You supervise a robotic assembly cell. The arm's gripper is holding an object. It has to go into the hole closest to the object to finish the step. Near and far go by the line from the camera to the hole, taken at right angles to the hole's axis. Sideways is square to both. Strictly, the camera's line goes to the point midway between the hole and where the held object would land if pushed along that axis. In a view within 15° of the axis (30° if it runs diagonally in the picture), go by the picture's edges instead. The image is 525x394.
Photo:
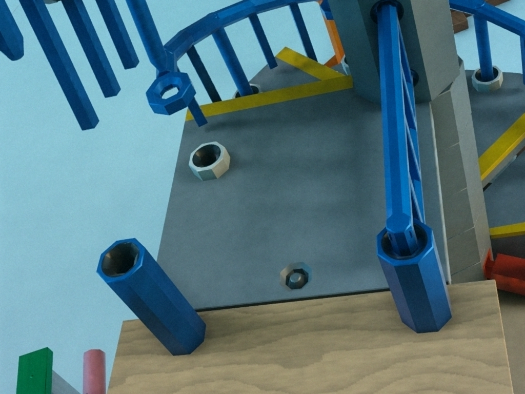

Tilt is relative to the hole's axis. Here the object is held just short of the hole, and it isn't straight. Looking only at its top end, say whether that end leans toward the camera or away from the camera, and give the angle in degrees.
Away from the camera, 13°

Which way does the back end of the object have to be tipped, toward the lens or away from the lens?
Toward the lens

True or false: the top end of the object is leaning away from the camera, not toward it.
True

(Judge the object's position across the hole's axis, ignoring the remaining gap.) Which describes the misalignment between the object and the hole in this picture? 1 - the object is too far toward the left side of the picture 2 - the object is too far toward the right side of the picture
2

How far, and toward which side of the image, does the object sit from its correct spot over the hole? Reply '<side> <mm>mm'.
right 2mm

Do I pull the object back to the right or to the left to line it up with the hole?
left

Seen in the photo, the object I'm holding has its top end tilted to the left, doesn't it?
No

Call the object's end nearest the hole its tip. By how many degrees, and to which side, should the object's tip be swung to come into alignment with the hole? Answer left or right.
8 degrees, right

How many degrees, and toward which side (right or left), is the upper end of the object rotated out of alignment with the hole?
8° to the right
